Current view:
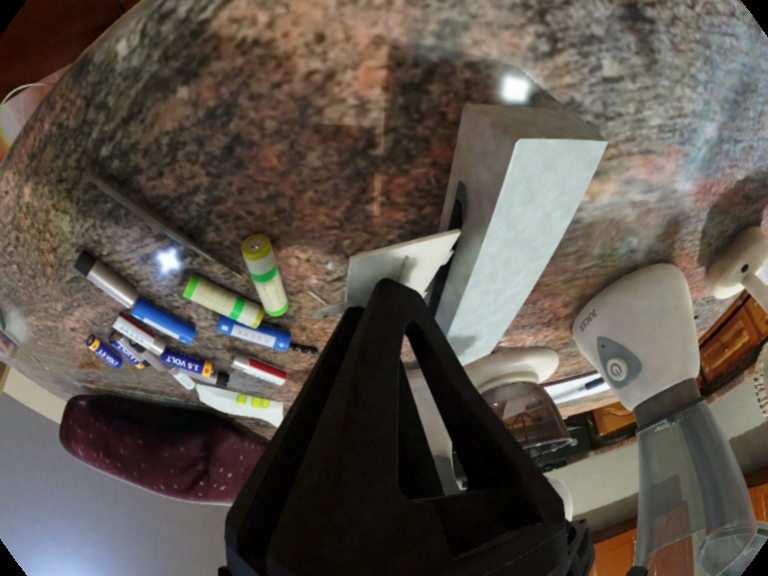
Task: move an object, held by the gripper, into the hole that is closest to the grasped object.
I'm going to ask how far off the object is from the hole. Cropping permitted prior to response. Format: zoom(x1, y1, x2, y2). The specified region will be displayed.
zoom(320, 160, 540, 380)
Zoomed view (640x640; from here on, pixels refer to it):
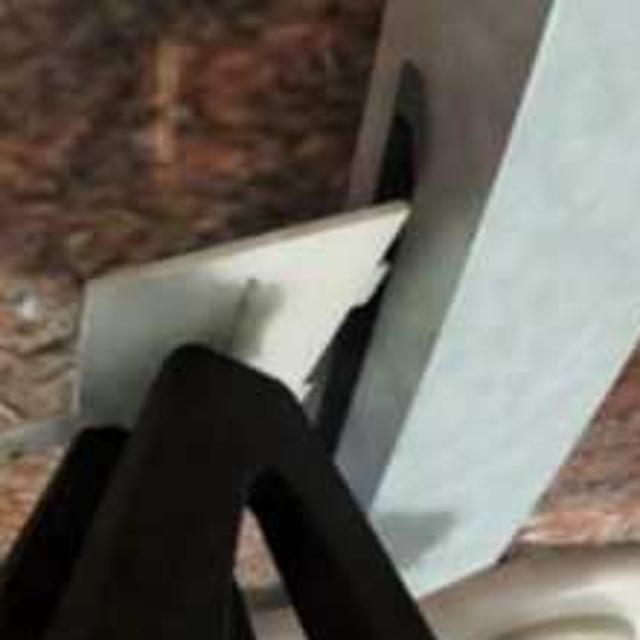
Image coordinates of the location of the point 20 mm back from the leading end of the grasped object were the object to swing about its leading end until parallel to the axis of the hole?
(182, 390)
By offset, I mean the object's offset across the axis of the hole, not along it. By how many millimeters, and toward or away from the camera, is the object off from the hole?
2.6 mm away from the camera.
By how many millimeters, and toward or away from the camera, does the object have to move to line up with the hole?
2.6 mm toward the camera.
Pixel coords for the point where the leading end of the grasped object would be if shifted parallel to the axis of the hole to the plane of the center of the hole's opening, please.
(348, 339)
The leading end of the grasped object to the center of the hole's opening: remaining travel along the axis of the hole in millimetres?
1.5 mm
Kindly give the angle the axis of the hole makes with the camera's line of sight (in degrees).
63
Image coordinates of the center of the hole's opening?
(355, 331)
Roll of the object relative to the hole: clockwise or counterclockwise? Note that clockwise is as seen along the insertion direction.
Clockwise
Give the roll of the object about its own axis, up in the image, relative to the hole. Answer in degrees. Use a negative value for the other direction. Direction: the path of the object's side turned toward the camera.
-14
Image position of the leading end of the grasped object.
(337, 343)
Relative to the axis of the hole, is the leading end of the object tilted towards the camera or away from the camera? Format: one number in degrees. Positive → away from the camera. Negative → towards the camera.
1
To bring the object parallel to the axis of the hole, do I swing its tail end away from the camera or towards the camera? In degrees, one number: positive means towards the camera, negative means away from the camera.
-1
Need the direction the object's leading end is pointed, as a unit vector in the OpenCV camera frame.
[0.91, -0.28, 0.30]
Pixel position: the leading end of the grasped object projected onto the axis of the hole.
(344, 334)
